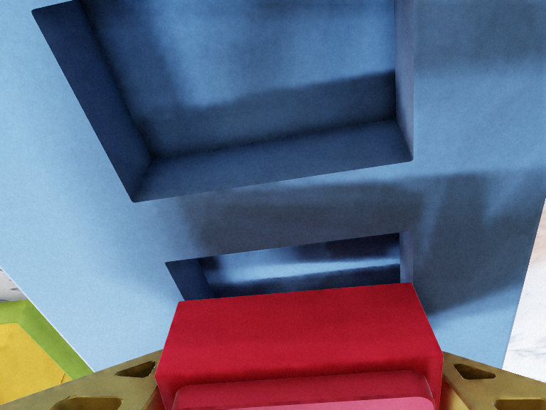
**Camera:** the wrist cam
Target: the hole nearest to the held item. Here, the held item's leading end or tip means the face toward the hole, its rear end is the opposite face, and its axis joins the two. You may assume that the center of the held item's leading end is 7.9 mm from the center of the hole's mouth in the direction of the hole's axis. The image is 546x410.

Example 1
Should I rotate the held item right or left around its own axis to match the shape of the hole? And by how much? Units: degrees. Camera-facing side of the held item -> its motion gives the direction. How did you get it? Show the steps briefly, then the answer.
Across its leading end, its midline runs from (192, 356) to (409, 340)
Matched to the hole, that would run from (195, 362) to (409, 333)
So it's rolled about 5° right
=> 5° left

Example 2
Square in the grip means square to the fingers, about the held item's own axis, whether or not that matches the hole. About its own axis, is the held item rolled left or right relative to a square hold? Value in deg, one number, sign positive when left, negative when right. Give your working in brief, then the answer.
Across its leading end, its midline runs from (192, 356) to (409, 340)
Square in the fingers, that would run from (191, 348) to (409, 348)
So it's rolled about 6° left
=> 6

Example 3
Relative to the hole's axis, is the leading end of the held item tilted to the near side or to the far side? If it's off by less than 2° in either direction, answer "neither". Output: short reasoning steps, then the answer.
If it were straight, the held item would be seen about 58° from end-on
It's seen about 46° from end-on
Its rear end leans 58 - 46 = 12° to the near side, so its leading end points to the far side
=> far side

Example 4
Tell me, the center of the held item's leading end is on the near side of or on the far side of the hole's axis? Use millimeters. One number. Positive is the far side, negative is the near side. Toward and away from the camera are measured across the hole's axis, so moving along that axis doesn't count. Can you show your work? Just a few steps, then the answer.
Leading end at (299, 348), hole at (297, 300)
Gap along the axis ≈ 7.9 mm
Pushed straight in, it lands at (298, 318)
Its miss has a component of 17.9 px to the far side
Scale that way ≈ 2.68 px/mm
Offset = 17.9 / 2.68 = 6.7 mm
=> 6.7

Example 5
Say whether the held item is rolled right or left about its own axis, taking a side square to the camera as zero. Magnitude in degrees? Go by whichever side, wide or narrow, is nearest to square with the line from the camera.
3° left
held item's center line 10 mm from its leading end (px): (301, 386)
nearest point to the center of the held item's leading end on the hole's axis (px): (298, 331)
